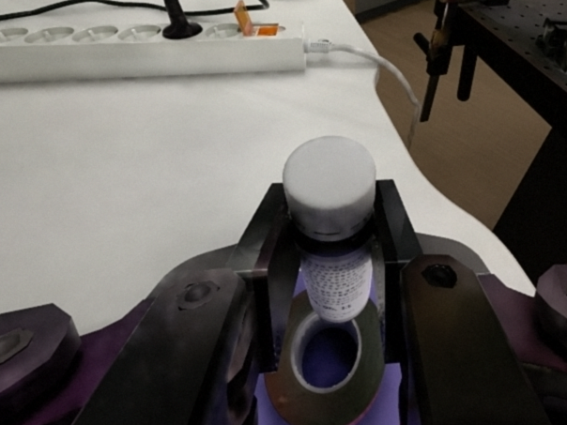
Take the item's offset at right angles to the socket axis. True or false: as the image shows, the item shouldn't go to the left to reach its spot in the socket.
False
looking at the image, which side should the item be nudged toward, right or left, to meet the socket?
left
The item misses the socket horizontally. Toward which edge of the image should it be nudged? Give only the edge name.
left
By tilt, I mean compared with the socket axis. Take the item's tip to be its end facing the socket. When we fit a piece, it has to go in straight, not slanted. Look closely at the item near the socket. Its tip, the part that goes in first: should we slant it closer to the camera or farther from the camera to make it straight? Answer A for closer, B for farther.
A
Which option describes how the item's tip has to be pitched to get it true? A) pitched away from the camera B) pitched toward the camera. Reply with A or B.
B
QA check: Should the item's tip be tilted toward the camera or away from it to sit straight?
The tip should be tilted 2.0° toward the camera.
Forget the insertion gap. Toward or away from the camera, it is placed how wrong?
Too far away from the camera
